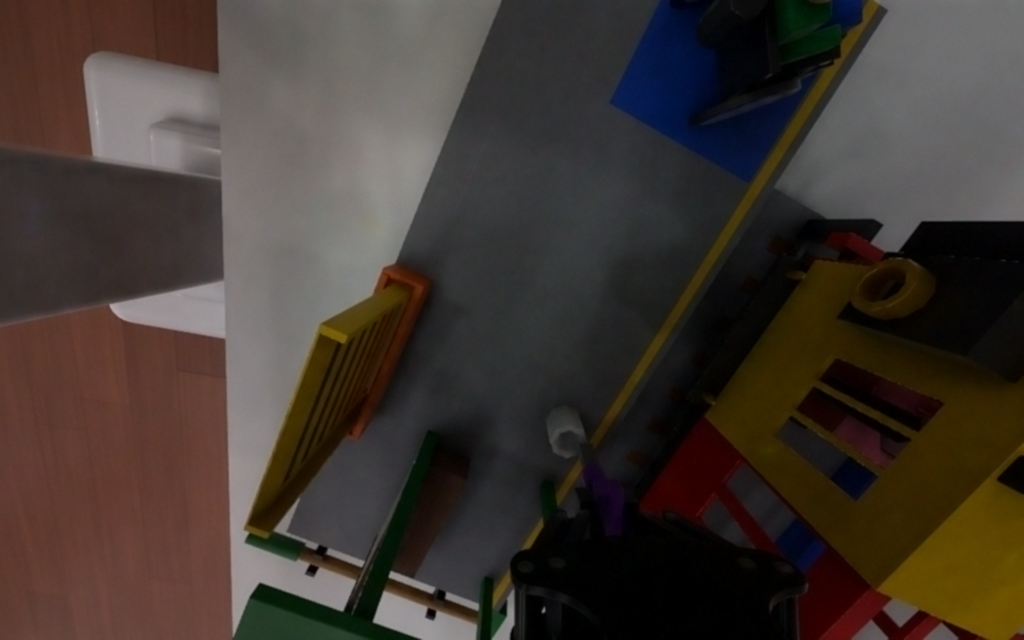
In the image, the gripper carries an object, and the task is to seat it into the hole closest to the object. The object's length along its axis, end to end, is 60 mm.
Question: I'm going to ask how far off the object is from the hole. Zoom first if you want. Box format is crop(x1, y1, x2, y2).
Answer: crop(550, 400, 650, 500)
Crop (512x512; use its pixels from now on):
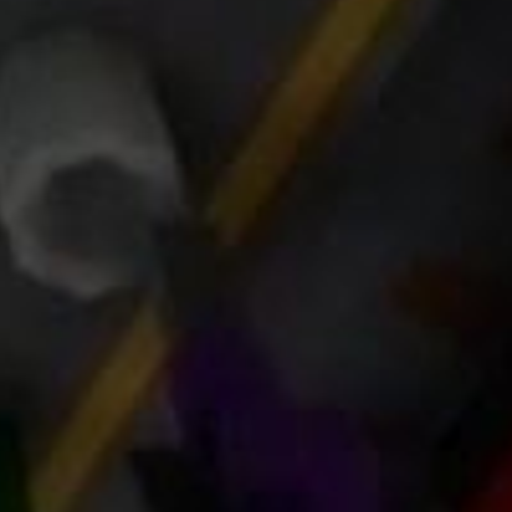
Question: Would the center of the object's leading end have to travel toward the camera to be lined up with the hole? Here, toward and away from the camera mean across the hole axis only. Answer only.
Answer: Yes
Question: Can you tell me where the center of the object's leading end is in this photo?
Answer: (176, 237)
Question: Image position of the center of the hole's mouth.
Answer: (96, 214)
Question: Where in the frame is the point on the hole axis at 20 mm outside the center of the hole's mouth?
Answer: (123, 322)
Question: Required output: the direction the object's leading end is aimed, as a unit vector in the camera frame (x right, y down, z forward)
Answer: [0.01, -0.26, 0.96]
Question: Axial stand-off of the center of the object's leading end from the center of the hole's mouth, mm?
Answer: 2 mm
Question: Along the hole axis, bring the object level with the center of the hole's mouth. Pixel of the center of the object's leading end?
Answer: (174, 229)
